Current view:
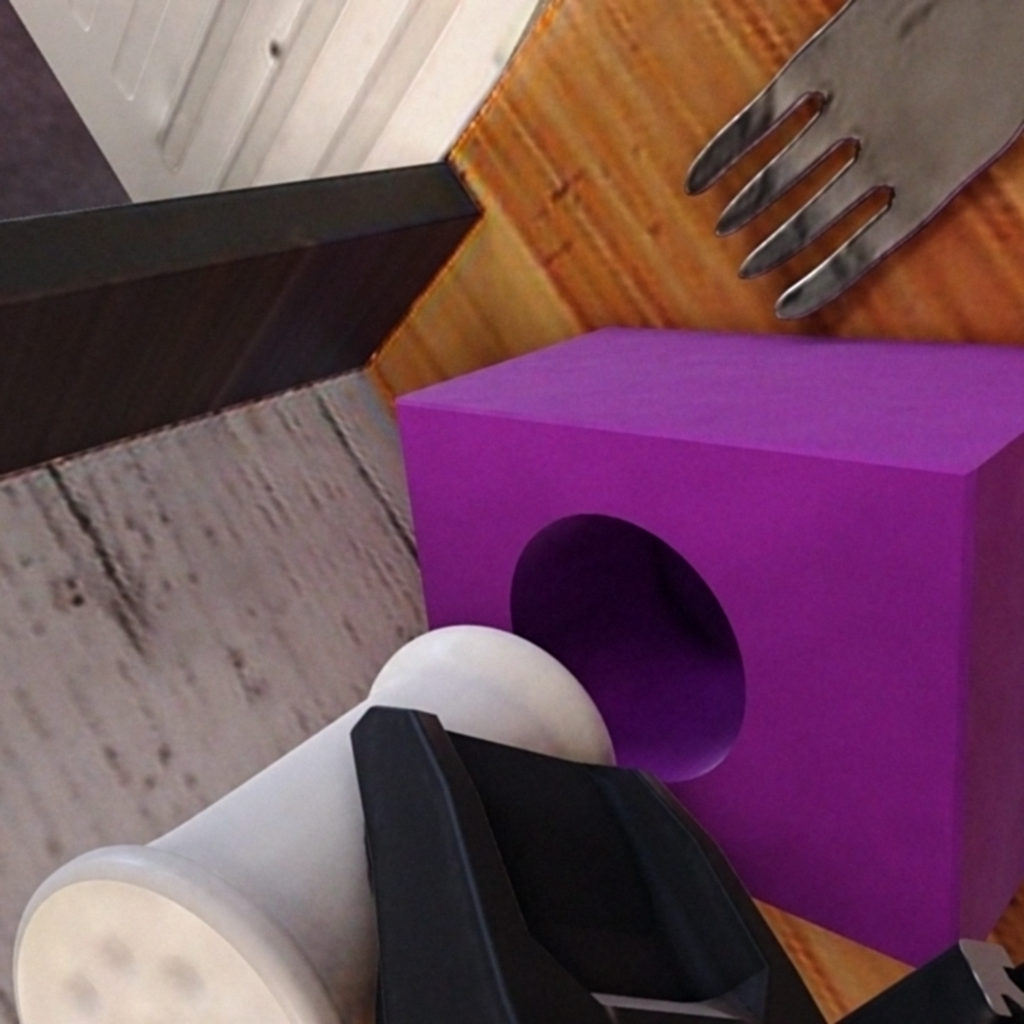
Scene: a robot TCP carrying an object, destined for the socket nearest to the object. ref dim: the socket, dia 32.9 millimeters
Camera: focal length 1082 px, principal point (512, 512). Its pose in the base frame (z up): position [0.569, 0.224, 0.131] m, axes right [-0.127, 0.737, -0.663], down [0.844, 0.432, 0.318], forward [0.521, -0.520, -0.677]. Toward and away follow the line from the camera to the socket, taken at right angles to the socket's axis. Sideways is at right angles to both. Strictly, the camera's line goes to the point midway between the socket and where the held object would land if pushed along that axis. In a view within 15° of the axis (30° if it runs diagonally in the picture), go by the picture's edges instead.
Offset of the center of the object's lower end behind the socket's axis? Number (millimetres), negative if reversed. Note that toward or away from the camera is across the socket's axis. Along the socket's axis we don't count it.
9.5
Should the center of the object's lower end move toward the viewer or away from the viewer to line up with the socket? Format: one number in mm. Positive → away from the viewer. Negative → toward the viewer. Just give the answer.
-9.5
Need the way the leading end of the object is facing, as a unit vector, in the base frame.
[0.20, -0.23, -0.95]
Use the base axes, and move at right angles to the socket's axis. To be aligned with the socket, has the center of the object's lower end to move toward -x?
Yes
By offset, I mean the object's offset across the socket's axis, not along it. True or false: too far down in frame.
True
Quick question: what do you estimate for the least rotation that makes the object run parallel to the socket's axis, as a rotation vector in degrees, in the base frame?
[13, 12, 0]
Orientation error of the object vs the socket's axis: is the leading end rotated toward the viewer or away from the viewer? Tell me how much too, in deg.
Away, 17 degrees
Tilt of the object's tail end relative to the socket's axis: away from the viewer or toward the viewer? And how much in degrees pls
Toward, 17 degrees
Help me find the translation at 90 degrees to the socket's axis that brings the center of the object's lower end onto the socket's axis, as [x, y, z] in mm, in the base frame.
[-8.8, 3.8, 0.0]
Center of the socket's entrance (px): (618, 650)
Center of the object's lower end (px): (492, 752)
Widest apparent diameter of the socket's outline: 294 px
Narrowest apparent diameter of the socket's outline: 201 px
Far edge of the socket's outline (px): (543, 703)
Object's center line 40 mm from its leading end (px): (259, 969)
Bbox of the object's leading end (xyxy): [376, 622, 621, 878]
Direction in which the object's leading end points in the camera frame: [0.44, -0.23, 0.87]
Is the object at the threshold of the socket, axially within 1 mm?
No
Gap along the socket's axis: 15.5 mm
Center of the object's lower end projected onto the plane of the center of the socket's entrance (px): (579, 692)
